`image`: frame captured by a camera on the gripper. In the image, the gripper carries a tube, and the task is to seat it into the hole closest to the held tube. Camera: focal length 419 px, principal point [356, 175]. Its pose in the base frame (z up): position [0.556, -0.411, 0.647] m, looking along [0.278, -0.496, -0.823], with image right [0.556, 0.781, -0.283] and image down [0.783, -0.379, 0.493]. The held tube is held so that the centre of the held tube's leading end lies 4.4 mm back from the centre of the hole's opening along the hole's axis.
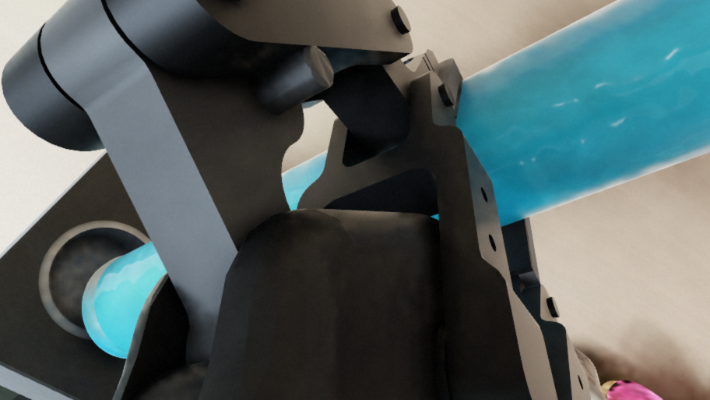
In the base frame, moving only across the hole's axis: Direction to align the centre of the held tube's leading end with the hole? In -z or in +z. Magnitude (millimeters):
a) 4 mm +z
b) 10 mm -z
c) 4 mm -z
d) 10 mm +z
c
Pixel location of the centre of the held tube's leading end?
[131, 306]
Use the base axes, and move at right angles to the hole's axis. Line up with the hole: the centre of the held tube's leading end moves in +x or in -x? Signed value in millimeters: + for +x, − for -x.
-16
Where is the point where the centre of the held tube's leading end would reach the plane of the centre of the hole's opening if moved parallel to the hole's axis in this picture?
[127, 308]
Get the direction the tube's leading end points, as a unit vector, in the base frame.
[-0.05, -0.99, 0.11]
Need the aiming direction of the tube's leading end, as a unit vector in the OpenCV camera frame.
[-0.83, 0.40, 0.39]
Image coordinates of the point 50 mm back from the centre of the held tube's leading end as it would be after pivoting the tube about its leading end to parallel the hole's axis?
[195, 278]
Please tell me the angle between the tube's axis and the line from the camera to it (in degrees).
36 deg
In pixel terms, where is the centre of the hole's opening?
[109, 277]
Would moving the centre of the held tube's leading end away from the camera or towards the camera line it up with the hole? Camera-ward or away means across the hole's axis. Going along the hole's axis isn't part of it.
Towards
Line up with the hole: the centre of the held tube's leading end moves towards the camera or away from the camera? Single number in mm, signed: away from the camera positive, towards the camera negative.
-1
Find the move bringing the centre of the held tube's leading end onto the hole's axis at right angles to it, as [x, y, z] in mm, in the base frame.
[-16.1, 0.0, -4.3]
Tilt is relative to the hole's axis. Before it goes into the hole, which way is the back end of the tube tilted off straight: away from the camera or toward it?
The back end is tilted 7° away from the camera.
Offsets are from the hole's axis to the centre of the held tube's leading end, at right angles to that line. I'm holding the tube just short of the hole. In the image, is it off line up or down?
down
